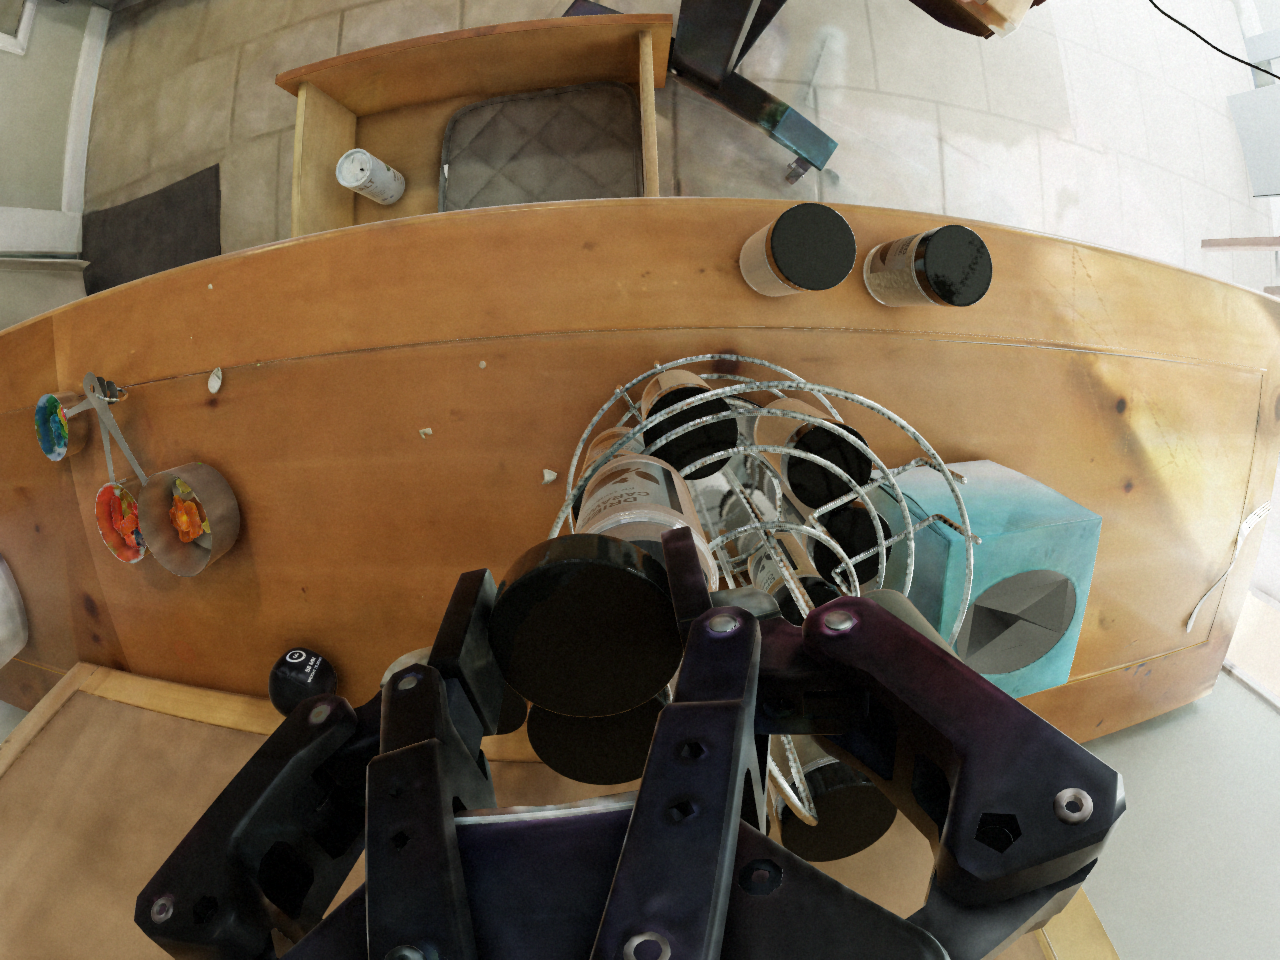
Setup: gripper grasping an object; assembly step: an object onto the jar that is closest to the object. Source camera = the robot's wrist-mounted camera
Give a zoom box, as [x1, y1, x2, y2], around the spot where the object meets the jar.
[390, 410, 780, 800]
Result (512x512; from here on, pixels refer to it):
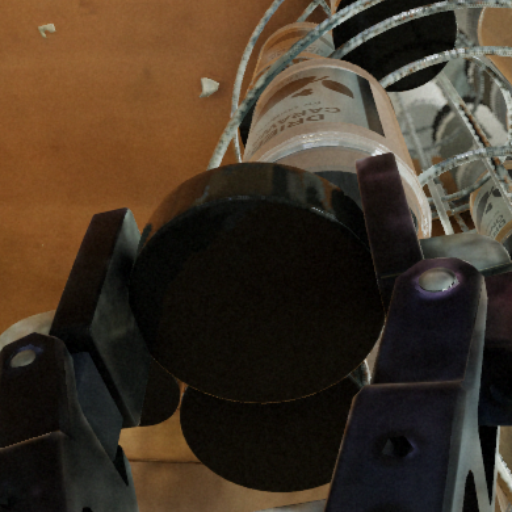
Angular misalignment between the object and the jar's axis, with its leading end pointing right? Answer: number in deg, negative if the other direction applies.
-2.7
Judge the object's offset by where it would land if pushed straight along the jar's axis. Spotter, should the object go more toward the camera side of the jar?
No
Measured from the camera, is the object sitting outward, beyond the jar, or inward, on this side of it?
Inward
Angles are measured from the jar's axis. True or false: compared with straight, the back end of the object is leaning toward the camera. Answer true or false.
false
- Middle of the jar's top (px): [331, 259]
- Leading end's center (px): [258, 270]
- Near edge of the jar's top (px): [337, 164]
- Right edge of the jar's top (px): [431, 262]
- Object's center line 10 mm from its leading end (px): [257, 302]
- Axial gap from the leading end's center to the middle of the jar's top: 0.0126 m
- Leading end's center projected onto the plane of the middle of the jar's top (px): [263, 239]
